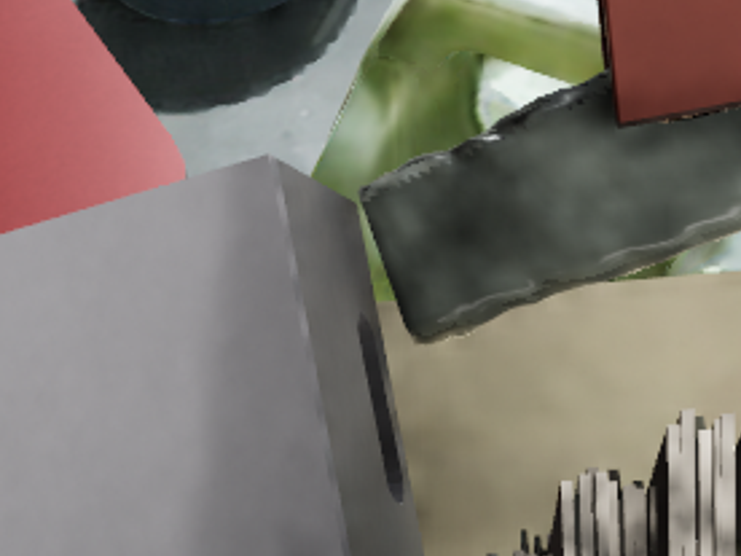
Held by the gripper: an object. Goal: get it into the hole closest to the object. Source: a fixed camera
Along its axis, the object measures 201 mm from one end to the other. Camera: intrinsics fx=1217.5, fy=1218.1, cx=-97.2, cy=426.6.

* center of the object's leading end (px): (383, 269)
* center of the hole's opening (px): (381, 407)
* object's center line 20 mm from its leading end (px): (555, 200)
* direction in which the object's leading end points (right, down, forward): [-0.82, 0.34, 0.47]
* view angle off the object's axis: 85°
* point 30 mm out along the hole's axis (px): (662, 357)
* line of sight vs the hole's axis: 78°
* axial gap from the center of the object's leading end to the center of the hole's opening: 3.2 mm
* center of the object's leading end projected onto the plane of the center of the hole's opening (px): (356, 275)
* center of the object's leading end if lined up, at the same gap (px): (408, 402)
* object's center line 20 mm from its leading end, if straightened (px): (563, 226)

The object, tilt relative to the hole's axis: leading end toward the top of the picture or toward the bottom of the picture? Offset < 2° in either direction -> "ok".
down

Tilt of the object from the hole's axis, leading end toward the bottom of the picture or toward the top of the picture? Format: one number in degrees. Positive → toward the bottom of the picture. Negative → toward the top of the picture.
9

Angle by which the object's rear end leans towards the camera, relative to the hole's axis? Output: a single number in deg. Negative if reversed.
-5

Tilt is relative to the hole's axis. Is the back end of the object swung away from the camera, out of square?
Yes

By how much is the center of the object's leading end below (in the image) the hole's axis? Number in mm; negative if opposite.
-16.7
